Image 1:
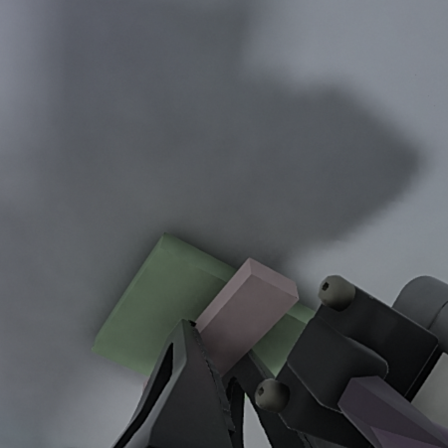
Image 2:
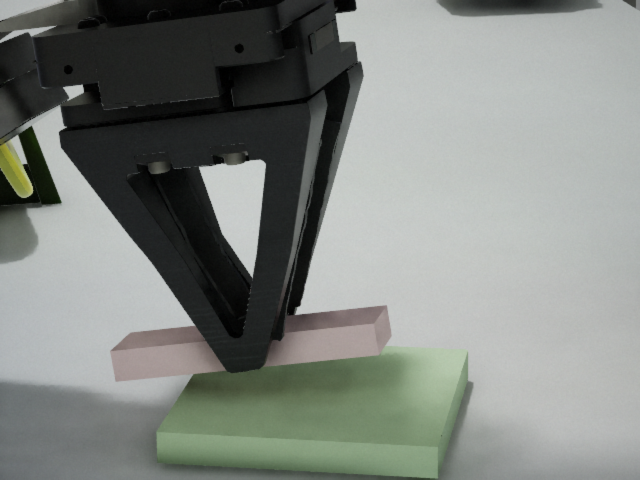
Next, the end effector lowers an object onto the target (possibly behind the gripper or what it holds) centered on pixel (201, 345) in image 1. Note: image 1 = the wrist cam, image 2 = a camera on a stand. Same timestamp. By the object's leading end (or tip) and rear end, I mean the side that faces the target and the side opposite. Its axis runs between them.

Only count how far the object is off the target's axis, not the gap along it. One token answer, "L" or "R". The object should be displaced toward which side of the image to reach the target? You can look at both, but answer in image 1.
L
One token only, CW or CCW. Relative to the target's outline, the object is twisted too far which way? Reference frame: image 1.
CW
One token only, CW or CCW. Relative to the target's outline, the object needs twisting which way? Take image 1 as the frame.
CCW
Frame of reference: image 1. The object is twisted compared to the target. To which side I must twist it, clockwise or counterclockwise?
Counterclockwise
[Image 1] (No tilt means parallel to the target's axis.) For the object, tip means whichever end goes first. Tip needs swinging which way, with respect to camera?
Toward the camera.
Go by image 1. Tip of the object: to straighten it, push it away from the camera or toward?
Toward
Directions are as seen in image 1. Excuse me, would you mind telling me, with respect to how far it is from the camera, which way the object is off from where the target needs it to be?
Too near the camera
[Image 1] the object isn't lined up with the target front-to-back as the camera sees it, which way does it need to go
back, away from the camera
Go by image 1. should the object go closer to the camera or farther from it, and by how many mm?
farther from the camera, 18.0 mm
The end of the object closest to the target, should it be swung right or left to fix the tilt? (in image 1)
It should be swung right.
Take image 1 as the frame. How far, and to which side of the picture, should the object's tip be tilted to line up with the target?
7° to the right
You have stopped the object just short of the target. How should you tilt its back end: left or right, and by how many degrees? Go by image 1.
Left, 7°
